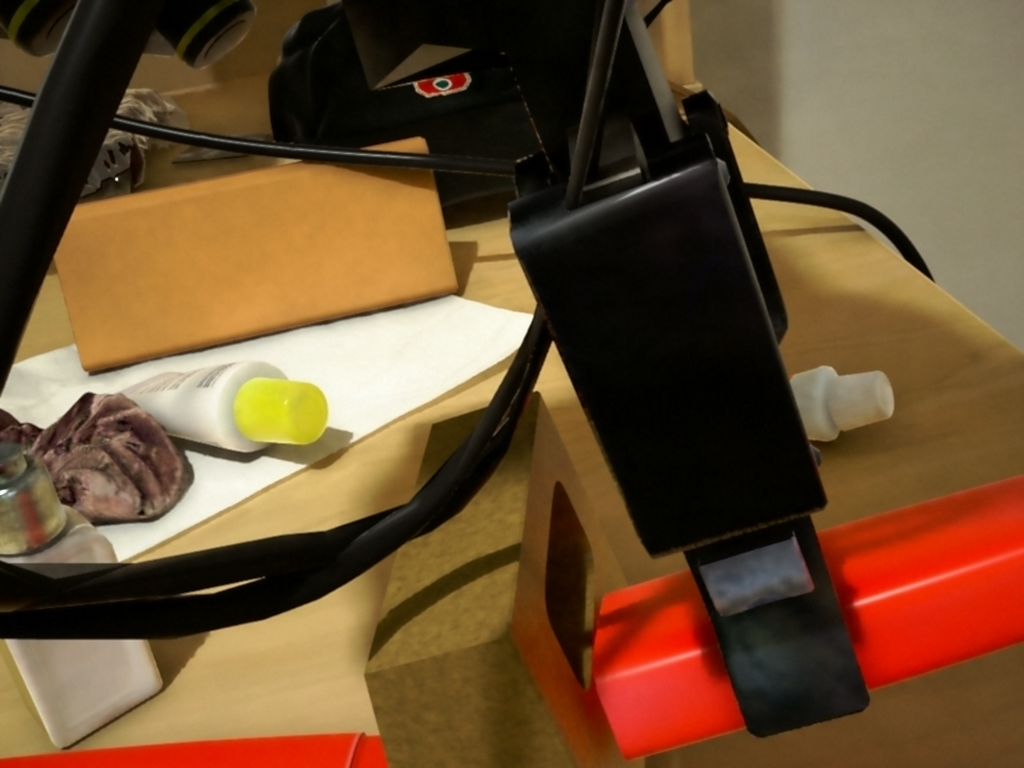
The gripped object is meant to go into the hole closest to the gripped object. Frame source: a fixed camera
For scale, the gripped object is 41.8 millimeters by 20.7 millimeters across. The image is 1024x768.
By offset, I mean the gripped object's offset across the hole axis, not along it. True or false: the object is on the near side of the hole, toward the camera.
False
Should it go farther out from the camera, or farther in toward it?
Farther in toward the camera, 4 mm.
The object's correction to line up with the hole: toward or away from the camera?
Toward
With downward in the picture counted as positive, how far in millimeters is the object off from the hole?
+19 mm
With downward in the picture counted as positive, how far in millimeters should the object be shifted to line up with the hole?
-19 mm
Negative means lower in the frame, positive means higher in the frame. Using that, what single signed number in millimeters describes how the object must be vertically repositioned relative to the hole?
+19 mm
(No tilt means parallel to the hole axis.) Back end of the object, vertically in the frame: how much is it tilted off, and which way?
2°, up
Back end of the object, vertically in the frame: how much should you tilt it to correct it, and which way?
2°, down
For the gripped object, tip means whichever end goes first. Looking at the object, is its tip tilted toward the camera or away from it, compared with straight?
toward
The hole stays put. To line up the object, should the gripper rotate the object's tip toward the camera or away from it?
Rotate the tip 2° away from the camera.
